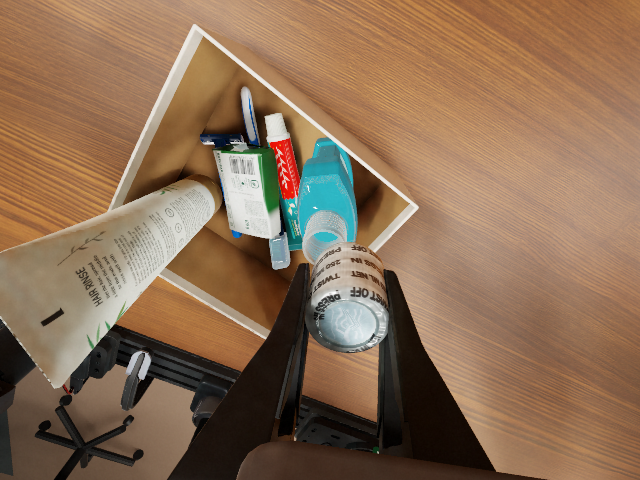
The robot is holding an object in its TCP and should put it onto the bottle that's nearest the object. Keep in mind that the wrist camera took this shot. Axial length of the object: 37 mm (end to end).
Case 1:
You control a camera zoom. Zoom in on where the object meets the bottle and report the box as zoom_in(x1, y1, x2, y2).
zoom_in(300, 190, 450, 340)
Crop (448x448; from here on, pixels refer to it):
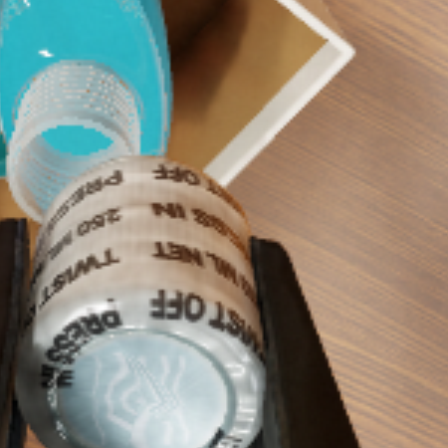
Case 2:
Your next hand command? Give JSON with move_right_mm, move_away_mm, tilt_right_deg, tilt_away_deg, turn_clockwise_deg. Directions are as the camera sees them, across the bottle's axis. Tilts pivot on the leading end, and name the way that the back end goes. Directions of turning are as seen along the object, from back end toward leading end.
{"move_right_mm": -12.6, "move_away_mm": 2.1, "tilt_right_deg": 2, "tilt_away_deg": 0, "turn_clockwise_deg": 0}
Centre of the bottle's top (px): [71, 176]
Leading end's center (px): [144, 238]
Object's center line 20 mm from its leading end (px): [142, 317]
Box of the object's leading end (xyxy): [45, 150, 244, 317]
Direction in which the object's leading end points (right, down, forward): [0.10, -0.45, 0.89]
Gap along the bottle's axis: 22.8 mm
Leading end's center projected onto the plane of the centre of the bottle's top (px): [142, 169]
